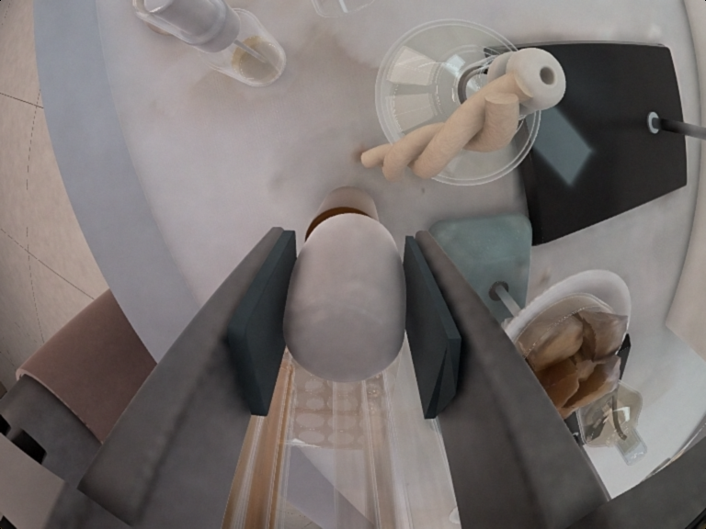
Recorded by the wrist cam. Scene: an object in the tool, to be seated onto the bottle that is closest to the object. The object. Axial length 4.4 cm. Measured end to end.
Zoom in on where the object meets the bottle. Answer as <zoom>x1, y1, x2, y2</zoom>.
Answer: <zoom>210, 120, 500, 410</zoom>
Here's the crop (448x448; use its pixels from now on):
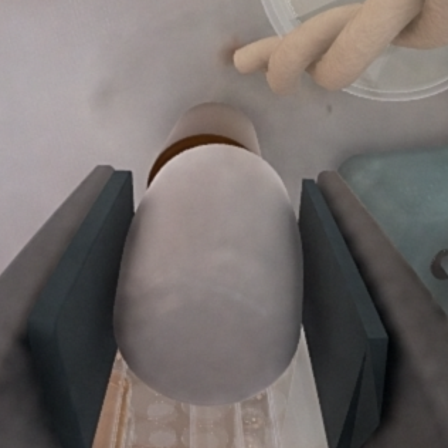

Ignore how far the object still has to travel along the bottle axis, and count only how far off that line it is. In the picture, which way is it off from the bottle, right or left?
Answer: right

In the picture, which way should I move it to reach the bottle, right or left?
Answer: left

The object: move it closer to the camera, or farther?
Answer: Farther

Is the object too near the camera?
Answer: Yes
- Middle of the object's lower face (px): (217, 214)
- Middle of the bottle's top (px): (207, 197)
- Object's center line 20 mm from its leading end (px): (213, 260)
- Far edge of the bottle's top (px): (205, 251)
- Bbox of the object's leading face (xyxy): [146, 143, 290, 278]
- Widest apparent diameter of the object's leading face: 145 px
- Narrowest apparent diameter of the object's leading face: 134 px
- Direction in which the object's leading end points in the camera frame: [0.03, -0.39, 0.92]
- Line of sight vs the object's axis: 22°
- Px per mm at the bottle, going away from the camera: 3.7
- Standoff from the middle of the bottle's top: 23.6 mm
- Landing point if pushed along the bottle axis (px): (218, 178)
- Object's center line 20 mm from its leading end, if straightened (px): (216, 261)
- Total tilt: 2°
